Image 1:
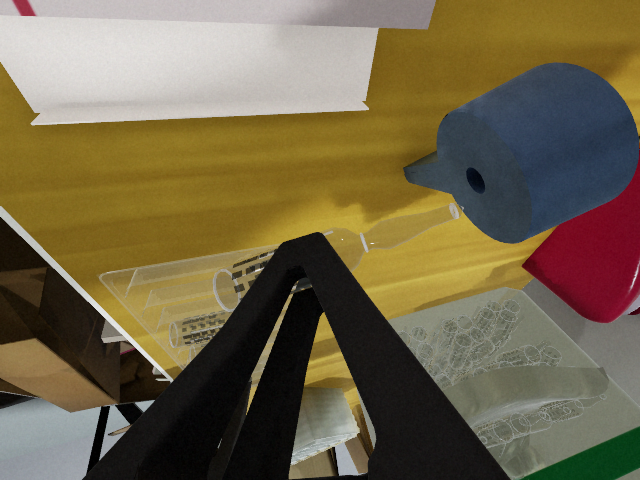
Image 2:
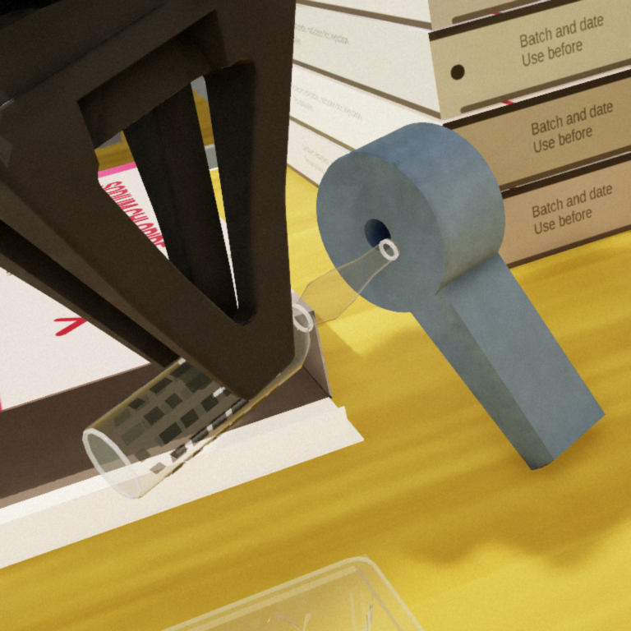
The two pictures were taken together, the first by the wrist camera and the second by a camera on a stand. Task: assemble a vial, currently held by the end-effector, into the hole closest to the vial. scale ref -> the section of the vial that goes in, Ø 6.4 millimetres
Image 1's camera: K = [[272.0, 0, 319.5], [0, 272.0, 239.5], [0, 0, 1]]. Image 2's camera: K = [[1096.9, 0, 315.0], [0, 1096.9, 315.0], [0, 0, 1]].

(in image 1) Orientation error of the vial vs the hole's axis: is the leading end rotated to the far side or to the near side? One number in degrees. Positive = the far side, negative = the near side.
-3
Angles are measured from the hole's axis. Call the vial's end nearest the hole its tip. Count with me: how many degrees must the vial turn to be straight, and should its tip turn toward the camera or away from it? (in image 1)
3 degrees, away from the camera.
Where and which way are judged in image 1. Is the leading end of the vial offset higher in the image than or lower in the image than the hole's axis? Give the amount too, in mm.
6 mm lower
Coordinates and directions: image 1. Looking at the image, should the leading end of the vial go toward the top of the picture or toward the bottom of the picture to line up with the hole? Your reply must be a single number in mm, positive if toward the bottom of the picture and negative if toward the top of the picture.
-6
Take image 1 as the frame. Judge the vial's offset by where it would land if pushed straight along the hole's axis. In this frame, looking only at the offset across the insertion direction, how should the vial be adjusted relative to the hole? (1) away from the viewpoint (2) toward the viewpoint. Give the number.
2
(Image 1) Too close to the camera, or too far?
Too far.
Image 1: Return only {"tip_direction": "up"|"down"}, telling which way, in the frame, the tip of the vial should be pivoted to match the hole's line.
{"tip_direction": "up"}
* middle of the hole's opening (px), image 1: [475, 180]
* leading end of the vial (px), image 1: [463, 207]
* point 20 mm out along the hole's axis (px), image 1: [409, 213]
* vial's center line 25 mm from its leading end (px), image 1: [384, 235]
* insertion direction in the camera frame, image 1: [0.89, -0.45, -0.11]
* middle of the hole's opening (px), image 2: [377, 235]
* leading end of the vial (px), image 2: [397, 243]
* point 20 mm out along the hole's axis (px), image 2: [318, 268]
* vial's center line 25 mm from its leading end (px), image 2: [322, 300]
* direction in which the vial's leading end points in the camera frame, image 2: [0.67, -0.52, 0.52]
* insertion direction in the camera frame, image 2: [0.69, -0.41, 0.60]
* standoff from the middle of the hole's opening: 3 mm
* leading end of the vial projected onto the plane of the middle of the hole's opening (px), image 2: [406, 237]
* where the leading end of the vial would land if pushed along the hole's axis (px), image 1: [474, 202]
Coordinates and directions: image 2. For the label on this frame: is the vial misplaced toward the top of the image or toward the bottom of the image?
Bottom
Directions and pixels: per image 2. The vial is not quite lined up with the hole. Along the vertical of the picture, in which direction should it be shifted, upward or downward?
Upward
